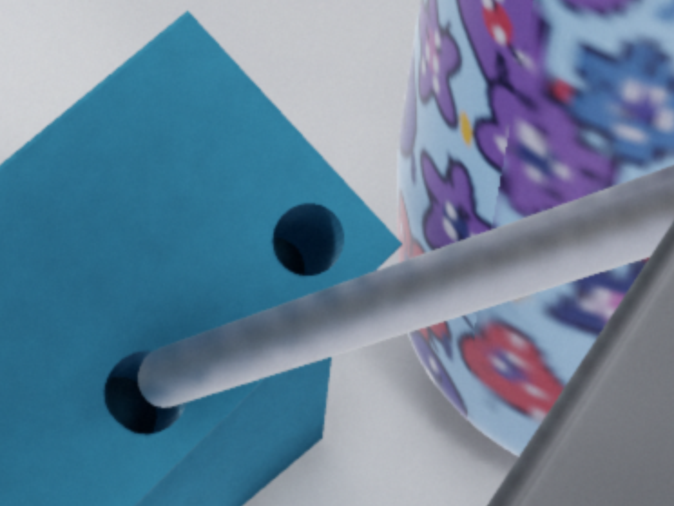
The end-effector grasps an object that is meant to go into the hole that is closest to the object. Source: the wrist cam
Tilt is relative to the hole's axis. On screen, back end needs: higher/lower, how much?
Lower, 2.9°

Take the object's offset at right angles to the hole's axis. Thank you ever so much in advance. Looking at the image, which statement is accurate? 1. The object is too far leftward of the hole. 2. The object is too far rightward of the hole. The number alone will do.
1

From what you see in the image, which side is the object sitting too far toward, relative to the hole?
The left

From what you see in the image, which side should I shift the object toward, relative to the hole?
The right

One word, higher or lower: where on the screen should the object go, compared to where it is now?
higher

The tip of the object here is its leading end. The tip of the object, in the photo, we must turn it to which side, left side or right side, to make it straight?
right
